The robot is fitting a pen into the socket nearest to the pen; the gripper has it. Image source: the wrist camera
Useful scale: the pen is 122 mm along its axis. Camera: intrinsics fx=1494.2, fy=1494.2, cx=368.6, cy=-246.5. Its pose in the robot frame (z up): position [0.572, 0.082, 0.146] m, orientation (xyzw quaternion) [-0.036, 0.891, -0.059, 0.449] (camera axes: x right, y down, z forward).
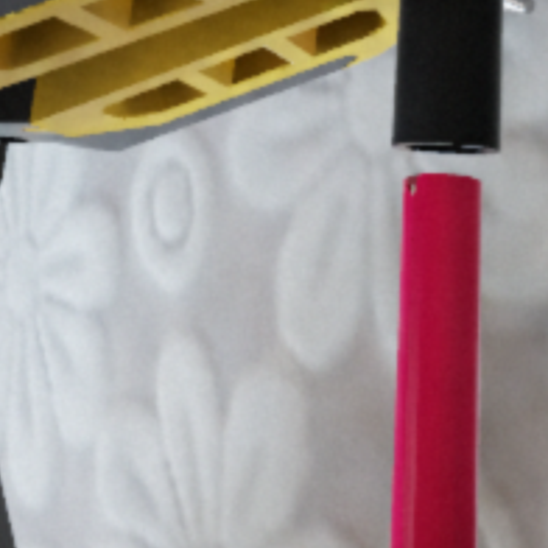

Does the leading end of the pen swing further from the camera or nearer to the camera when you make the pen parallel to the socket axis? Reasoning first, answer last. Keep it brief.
If it were straight, the pen would be seen about 86° from end-on
It's seen about 79° from end-on
Its tail end leans 86 - 79 = 7° nearer to the camera, so its leading end points further from the camera
So: nearer

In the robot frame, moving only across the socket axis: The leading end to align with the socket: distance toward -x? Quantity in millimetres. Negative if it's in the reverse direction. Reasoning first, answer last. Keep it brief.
Move to the right ≈ 0.2 mm, along [-0.64, -0.08, -0.76]
Move further from the camera ≈ 0.3 mm, along [0.72, 0.27, -0.64]
x: 0.2 × -0.64 + 0.3 × 0.72 = 0.1 mm
So: -0.1

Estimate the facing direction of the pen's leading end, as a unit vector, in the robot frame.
[0.35, -0.92, -0.18]

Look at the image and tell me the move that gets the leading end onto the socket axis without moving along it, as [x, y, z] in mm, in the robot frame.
[0.1, 0.1, -0.4]

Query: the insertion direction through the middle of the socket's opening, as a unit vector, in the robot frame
[0.26, -0.96, -0.12]

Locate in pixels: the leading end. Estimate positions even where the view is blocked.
(442, 181)

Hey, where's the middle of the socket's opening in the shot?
(445, 149)

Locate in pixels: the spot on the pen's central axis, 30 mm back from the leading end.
(434, 533)

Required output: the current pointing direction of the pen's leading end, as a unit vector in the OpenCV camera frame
[0.05, -0.89, 0.46]

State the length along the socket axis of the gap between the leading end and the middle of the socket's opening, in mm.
3.1 mm

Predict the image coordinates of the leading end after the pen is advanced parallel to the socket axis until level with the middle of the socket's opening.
(443, 148)
